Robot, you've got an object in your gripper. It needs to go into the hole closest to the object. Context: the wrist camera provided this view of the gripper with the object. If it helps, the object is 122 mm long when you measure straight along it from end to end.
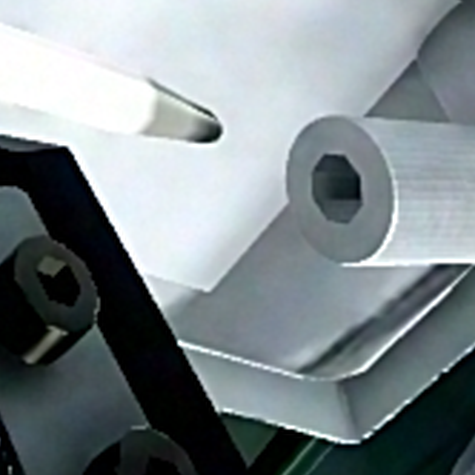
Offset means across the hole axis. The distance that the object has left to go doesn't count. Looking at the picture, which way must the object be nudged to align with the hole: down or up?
Down

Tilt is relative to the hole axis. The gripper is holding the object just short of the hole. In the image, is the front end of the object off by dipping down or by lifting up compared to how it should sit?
down

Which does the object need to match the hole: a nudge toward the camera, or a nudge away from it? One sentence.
It needs a nudge away from the camera.

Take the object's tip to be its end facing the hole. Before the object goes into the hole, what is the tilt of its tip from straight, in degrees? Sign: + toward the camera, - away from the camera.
-6°

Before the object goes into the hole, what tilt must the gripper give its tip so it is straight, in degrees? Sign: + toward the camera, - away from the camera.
+6°

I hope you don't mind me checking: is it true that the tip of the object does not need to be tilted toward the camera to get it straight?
No
